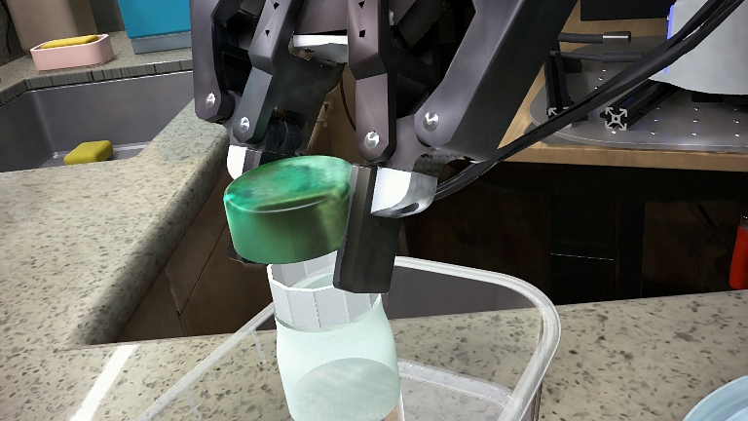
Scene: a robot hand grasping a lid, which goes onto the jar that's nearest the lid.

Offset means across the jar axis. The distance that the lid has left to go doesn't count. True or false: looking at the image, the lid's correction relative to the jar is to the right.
True
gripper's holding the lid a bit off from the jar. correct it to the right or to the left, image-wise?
to the right
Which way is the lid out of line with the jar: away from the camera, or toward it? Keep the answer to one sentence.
It is out of line toward the camera.
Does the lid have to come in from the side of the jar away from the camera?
No
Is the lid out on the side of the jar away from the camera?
No
